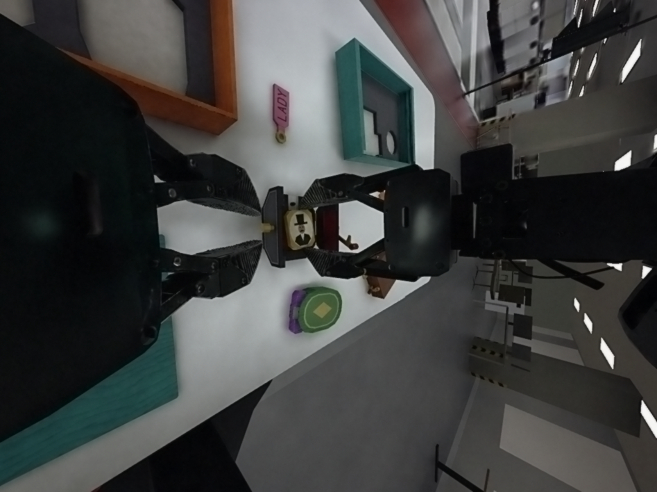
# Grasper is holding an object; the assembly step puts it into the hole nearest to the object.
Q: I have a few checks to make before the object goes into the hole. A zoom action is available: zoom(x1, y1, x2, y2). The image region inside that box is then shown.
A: zoom(230, 180, 330, 280)
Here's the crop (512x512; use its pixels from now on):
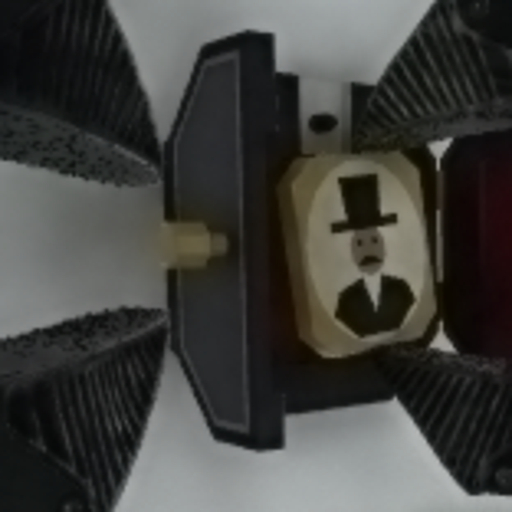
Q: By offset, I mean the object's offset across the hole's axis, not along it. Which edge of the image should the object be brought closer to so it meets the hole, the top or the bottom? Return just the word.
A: bottom
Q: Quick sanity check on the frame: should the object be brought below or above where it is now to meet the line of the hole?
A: Below
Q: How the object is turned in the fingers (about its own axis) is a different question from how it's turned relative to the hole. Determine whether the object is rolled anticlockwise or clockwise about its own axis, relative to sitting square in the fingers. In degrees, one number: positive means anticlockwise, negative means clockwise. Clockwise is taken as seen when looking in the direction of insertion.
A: 6
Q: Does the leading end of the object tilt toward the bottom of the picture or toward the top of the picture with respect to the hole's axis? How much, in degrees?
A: down, 1°
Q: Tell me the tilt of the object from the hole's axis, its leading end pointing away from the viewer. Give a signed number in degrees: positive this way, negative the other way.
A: 4
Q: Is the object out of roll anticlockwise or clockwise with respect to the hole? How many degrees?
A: anticlockwise, 8°
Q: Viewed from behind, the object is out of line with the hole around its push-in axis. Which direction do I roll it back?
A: Clockwise
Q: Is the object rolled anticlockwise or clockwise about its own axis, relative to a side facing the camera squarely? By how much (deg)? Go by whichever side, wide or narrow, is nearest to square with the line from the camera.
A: anticlockwise, 6°
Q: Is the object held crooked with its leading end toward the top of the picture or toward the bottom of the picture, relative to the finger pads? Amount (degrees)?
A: Unclear from this view: probably between 23° up and 5° down. A closer look or another angle would help.
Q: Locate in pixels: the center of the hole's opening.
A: (330, 261)
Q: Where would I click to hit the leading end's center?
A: (352, 252)
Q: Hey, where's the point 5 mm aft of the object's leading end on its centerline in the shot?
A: (363, 251)
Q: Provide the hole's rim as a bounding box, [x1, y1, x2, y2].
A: [262, 159, 391, 363]
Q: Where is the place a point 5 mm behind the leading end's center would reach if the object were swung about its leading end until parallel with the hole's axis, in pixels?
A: (365, 251)
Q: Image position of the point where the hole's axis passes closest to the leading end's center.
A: (351, 261)
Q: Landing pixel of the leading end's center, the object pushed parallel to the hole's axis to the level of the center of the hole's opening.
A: (331, 252)
